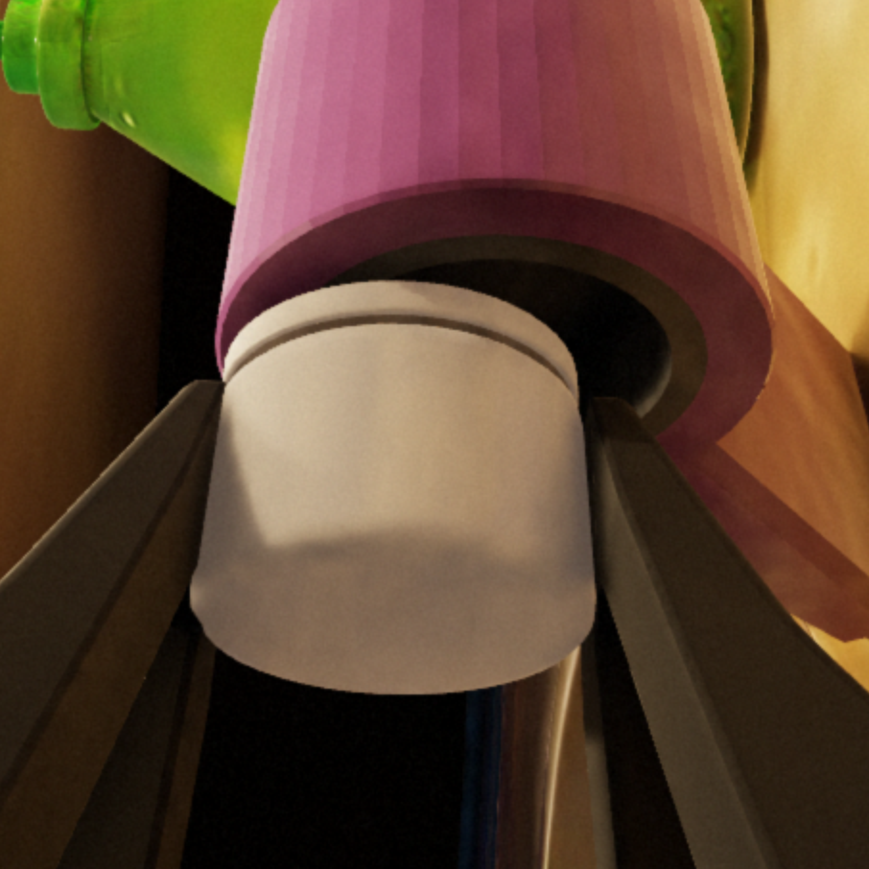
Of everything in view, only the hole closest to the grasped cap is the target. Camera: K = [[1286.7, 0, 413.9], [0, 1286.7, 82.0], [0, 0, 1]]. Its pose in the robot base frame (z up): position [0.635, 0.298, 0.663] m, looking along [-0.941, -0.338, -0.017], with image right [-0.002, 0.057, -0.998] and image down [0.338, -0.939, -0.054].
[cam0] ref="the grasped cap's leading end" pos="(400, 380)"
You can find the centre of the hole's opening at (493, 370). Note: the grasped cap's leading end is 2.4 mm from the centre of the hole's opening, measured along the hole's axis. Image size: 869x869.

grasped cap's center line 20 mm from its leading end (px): (392, 611)
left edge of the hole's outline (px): (316, 368)
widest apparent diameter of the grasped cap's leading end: 352 px
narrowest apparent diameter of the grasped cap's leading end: 183 px
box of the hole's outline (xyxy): [316, 258, 671, 463]
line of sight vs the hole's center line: 56°
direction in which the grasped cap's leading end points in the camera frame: [0.02, -0.72, 0.69]
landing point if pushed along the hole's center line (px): (401, 356)
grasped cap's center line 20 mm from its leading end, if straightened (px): (391, 605)
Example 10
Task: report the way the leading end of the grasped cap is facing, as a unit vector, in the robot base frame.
[-0.89, 0.45, 0.01]
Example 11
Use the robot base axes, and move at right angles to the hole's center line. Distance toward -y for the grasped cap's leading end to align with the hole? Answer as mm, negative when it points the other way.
1.3
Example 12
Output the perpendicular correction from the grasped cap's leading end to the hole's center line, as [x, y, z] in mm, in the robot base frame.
[-0.6, -1.3, -8.3]
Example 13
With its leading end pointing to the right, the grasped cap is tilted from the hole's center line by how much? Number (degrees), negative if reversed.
0
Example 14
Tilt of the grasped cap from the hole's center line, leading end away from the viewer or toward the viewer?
toward
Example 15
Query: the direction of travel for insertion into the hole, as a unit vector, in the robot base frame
[-0.92, 0.40, 0.00]
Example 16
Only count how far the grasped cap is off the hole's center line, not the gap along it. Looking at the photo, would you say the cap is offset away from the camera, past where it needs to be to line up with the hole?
No
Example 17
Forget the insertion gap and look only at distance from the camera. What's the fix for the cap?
Move it away from the camera.
